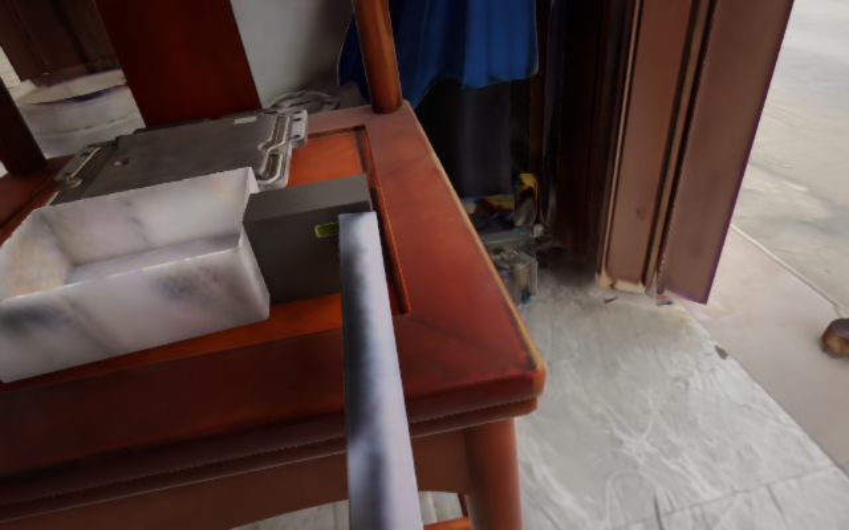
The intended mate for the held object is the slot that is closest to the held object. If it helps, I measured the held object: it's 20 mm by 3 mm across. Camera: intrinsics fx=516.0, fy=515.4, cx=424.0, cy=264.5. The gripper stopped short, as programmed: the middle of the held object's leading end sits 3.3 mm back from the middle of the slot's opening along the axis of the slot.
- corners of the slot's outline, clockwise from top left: (316, 226), (360, 218), (362, 229), (319, 236)
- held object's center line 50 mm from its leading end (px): (362, 272)

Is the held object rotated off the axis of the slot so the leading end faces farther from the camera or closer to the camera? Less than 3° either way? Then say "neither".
neither

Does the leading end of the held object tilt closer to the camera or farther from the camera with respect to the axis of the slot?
closer
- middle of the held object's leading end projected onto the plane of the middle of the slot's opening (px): (356, 212)
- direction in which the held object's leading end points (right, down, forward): [-0.15, -0.59, 0.79]

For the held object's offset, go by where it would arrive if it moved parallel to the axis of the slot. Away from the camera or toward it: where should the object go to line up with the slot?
Away from it

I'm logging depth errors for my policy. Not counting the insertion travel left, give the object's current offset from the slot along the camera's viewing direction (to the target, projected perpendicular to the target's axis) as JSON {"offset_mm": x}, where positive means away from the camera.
{"offset_mm": -9.0}
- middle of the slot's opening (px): (339, 227)
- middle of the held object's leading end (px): (357, 215)
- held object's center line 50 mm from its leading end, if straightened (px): (361, 269)
